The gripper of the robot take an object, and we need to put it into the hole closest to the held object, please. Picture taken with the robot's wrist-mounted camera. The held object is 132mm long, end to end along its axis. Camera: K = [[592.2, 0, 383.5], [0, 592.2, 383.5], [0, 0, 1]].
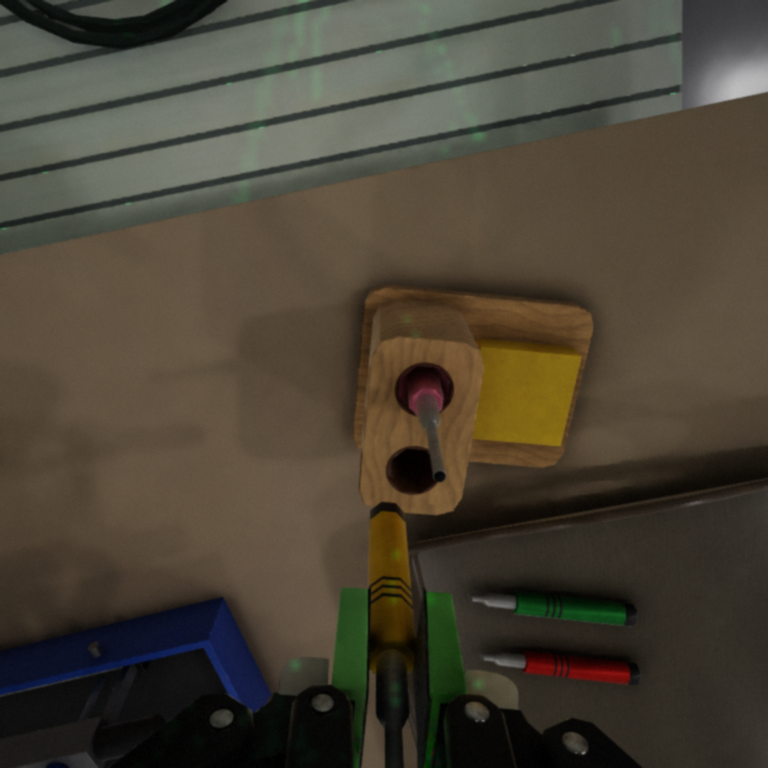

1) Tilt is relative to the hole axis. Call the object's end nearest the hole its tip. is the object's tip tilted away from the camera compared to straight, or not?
yes
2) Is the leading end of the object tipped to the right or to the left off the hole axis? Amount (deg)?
left, 1 degree
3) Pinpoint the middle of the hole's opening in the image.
x=413, y=470
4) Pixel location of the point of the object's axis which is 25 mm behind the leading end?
x=388, y=553
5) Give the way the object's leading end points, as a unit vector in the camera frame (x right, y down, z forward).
[-0.01, -0.29, 0.96]
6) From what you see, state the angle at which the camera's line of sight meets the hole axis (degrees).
30 degrees
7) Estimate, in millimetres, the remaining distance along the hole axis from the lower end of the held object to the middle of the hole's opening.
33 mm
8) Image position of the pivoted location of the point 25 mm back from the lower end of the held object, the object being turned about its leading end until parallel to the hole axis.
x=387, y=558
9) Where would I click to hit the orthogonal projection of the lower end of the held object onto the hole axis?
x=418, y=515
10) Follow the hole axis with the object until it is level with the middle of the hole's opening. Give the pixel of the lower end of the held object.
x=386, y=471
